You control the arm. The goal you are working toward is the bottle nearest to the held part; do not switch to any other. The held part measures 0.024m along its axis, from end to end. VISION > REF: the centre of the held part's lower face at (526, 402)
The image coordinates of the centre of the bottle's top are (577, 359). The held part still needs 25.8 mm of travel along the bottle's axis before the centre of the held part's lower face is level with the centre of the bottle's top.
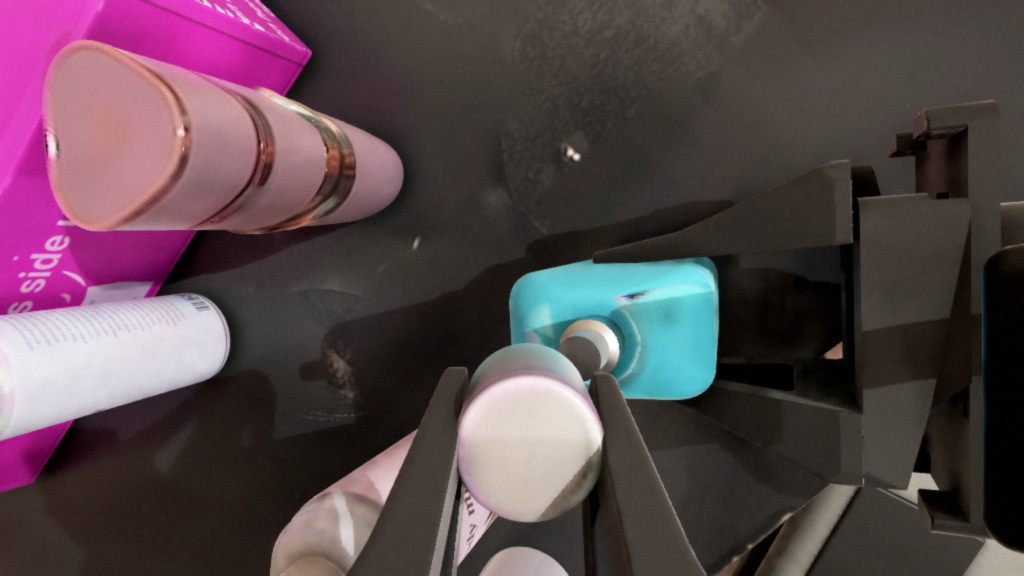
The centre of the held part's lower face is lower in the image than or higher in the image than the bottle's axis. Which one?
Lower
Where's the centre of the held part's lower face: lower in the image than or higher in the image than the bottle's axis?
Lower
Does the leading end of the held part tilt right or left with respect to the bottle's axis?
Left
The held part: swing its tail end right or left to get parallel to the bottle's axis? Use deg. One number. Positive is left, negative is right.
+18
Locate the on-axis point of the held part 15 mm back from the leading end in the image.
(528, 429)
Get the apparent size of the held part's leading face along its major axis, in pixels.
121 px
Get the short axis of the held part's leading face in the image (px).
117 px
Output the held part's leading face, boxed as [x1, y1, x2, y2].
[466, 343, 587, 461]
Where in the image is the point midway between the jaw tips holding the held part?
(527, 386)
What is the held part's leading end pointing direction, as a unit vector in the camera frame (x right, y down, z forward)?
[0.01, -0.09, 1.00]
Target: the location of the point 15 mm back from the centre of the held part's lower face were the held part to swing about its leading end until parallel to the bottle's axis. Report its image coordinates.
(497, 429)
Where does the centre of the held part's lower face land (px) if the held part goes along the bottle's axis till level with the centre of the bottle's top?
(562, 370)
